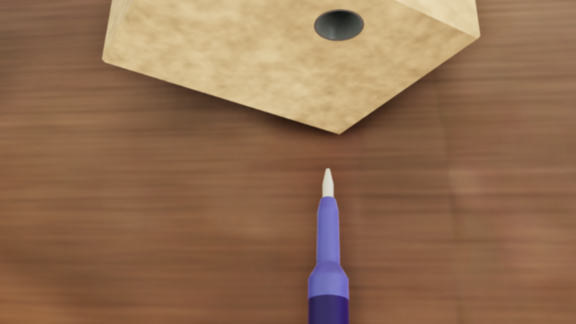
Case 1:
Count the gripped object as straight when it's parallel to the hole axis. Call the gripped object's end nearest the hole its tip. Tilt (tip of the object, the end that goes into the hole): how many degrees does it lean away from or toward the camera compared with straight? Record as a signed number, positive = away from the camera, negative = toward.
6°

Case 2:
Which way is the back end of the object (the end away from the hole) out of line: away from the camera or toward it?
Toward it

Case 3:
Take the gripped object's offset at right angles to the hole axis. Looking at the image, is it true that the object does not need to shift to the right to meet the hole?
No

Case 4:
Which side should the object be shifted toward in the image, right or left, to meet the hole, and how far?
Right, 2.1 mm

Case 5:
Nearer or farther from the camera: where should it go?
nearer
